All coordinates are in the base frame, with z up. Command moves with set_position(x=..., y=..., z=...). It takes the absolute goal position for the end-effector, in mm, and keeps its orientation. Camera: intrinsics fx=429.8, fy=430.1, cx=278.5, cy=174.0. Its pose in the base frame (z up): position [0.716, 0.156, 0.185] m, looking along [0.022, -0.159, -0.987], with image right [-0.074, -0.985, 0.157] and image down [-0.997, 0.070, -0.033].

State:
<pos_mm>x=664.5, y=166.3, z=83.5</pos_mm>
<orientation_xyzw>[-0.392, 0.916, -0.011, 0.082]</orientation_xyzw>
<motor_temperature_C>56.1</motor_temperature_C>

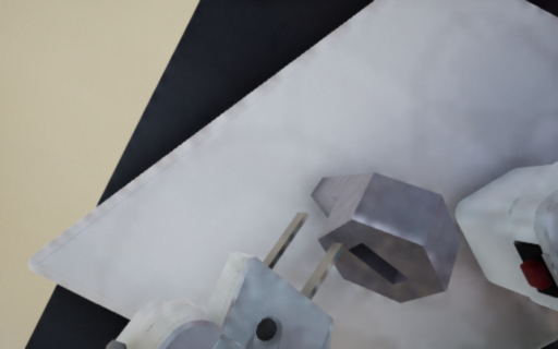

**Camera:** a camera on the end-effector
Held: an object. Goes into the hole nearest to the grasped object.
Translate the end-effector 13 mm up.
set_position(x=664.5, y=166.3, z=96.5)

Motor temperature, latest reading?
56.1 C
